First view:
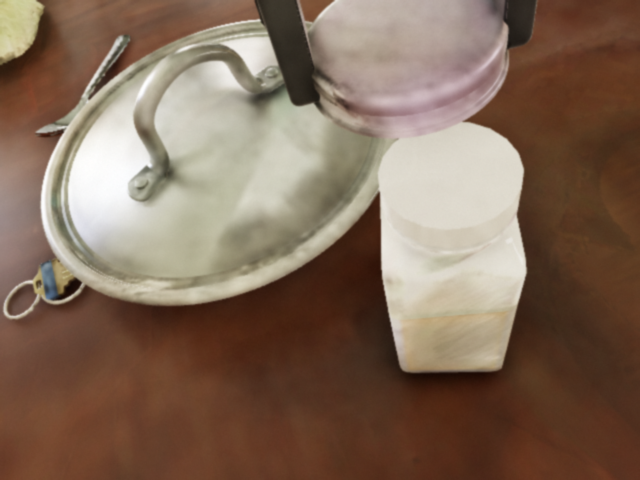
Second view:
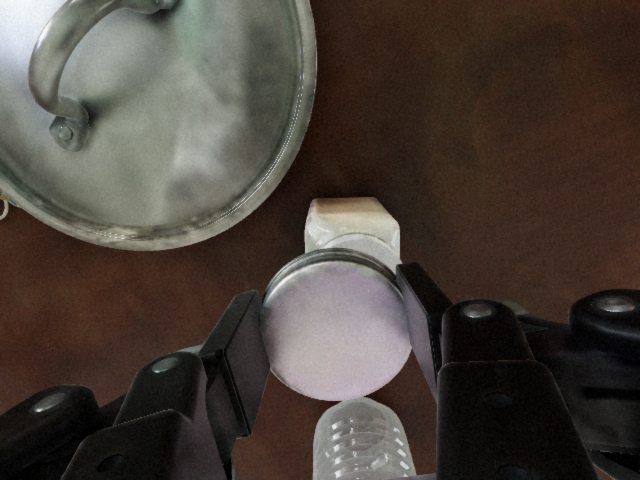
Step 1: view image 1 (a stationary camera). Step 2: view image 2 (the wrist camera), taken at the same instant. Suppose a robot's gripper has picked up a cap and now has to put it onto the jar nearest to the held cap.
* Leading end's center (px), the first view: (404, 68)
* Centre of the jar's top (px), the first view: (448, 171)
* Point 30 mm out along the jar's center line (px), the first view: (449, 83)
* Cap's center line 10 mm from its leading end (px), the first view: (401, 31)
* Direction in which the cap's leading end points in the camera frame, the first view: [0.21, 0.53, 0.82]
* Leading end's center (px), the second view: (334, 318)
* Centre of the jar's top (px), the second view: (357, 288)
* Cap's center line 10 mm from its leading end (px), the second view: (335, 334)
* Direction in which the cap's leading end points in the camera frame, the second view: [0.02, -0.26, 0.96]
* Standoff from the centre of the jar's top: 33 mm
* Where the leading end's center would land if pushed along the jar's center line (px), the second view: (332, 280)
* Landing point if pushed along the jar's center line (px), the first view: (411, 164)
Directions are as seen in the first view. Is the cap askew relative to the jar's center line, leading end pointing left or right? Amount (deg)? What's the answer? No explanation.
Right, 1°
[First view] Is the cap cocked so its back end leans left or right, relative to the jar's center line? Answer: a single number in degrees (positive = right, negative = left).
-1
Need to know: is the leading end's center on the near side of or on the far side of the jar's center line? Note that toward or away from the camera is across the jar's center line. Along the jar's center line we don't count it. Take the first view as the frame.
Far side
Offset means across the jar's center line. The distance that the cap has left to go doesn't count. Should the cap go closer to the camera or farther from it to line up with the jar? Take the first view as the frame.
Closer
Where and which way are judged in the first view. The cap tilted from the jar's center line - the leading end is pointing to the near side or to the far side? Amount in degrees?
Far side, 1°
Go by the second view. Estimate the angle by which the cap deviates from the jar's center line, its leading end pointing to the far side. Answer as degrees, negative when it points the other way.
-1
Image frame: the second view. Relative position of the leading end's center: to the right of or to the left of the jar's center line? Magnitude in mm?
Left, 9 mm
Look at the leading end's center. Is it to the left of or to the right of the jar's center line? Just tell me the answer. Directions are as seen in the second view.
Left
